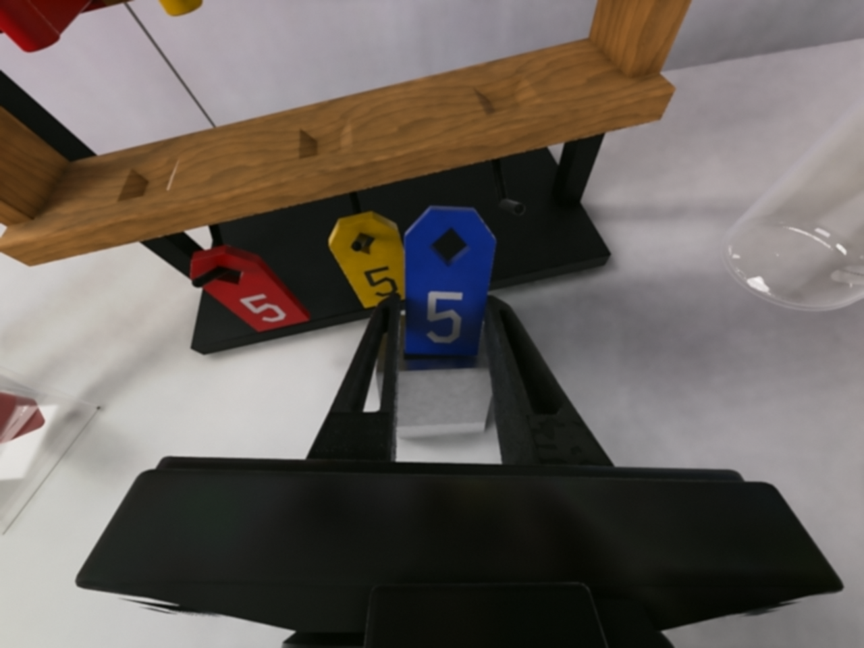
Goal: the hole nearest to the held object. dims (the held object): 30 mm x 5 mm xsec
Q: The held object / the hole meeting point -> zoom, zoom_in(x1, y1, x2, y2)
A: zoom_in(340, 180, 560, 400)
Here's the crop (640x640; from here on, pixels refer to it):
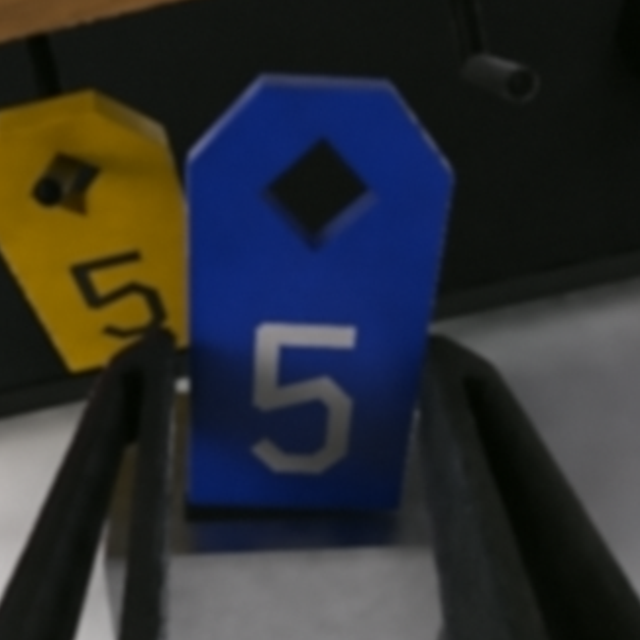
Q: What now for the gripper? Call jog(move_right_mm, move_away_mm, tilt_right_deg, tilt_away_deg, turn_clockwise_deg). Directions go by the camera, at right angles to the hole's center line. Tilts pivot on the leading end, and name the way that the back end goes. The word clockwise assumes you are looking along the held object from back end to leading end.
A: jog(-0.5, -0.4, -1, -6, -5)
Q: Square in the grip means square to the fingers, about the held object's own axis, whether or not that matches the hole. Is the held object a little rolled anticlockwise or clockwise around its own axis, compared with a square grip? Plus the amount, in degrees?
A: 1 deg clockwise
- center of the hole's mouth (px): [290, 503]
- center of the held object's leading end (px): [294, 497]
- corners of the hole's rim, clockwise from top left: [182, 492], [393, 484], [400, 514], [182, 523]
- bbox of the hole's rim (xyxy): [182, 484, 400, 523]
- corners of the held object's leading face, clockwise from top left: [191, 482], [395, 490], [399, 512], [188, 504]
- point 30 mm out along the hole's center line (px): [299, 332]
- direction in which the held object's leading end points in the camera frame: [-0.04, 0.83, 0.56]
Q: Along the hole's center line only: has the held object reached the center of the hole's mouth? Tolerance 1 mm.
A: yes
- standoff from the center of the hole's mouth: 0.8 mm
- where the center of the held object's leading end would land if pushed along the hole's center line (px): [293, 501]
